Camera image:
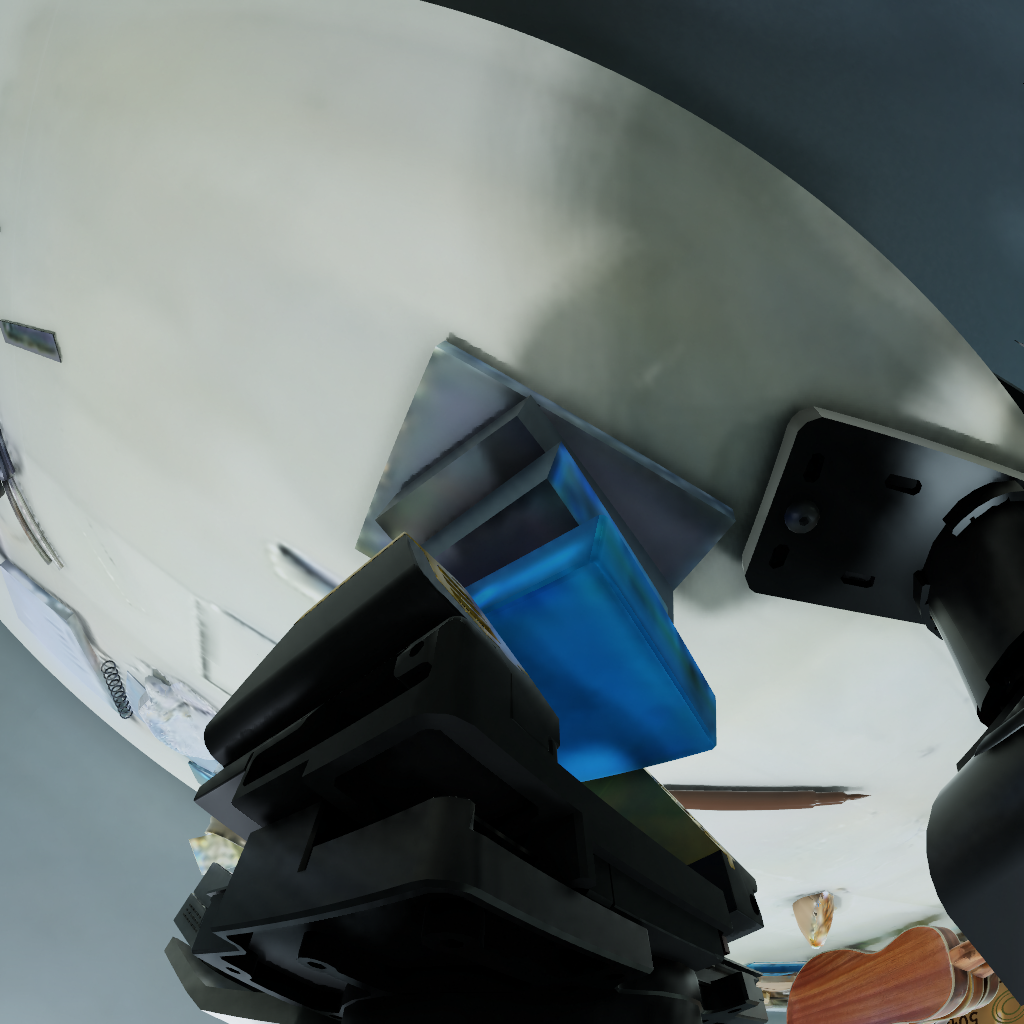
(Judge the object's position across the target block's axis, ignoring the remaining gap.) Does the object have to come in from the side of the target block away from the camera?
Yes
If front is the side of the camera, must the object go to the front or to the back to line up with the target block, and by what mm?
To the front, 4.6 mm.
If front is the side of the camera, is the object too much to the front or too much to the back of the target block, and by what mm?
Too much to the back, 4.6 mm.
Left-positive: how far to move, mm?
6.1 mm
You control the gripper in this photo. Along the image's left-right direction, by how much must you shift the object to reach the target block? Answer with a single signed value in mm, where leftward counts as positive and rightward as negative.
+6.1 mm
